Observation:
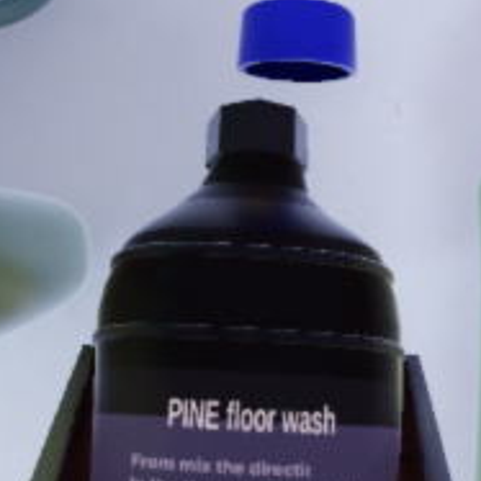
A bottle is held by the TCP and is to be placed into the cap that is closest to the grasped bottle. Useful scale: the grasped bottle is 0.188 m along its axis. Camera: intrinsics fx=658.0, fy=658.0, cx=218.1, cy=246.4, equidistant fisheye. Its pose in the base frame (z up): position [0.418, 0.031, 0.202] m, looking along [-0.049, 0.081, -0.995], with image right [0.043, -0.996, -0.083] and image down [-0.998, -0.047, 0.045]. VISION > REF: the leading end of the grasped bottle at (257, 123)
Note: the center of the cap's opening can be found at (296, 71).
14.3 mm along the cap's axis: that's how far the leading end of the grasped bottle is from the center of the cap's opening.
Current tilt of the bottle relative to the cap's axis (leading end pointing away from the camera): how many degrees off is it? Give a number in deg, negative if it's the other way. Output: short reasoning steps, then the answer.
If it were straight, the bottle would be seen about 84° from end-on
It's seen about 61° from end-on
Its tail end leans 84 - 61 = 23° closer to the camera, so its leading end points farther from the camera
Answer: +23
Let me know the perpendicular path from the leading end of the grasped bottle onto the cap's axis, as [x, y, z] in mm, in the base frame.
[-0.1, -10.2, 3.4]
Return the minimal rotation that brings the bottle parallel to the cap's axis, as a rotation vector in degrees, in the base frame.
[0, -23, -1]
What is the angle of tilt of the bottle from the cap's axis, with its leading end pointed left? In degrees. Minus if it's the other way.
+1
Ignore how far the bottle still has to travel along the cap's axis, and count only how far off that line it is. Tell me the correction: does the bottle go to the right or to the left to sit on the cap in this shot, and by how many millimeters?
To the right, 10.1 millimeters
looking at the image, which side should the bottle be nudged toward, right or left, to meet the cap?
right
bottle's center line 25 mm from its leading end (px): (254, 208)
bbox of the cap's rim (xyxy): [244, 60, 349, 81]
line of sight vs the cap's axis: 79°
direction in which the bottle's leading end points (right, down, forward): [0.06, -0.95, 0.32]
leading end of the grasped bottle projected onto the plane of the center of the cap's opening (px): (259, 72)
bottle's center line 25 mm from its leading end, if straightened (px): (253, 215)
